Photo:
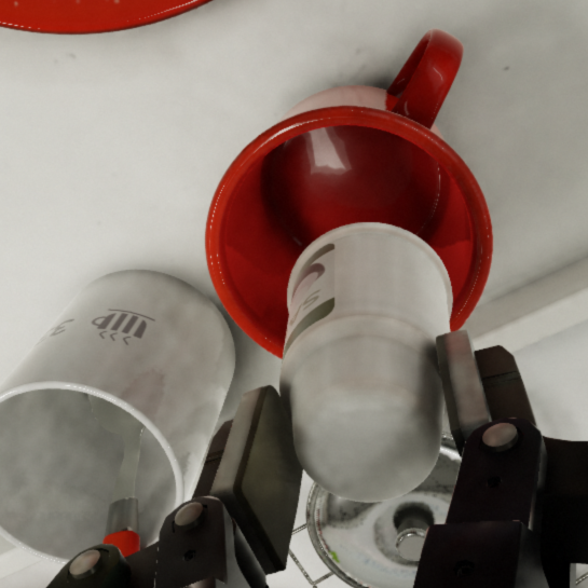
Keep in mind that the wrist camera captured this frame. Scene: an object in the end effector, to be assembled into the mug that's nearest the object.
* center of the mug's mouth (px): (346, 254)
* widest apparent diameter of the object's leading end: 164 px
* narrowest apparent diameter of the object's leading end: 145 px
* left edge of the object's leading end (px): (287, 290)
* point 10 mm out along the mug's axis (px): (344, 265)
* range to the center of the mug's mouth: 24.1 cm
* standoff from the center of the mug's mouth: 32.0 mm
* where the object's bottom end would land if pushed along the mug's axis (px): (370, 256)
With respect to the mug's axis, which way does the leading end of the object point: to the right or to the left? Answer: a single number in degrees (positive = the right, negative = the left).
-1
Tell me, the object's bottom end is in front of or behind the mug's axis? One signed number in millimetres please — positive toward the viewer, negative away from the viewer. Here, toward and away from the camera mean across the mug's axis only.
0.0
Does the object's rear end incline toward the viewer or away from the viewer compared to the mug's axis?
away
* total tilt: 2°
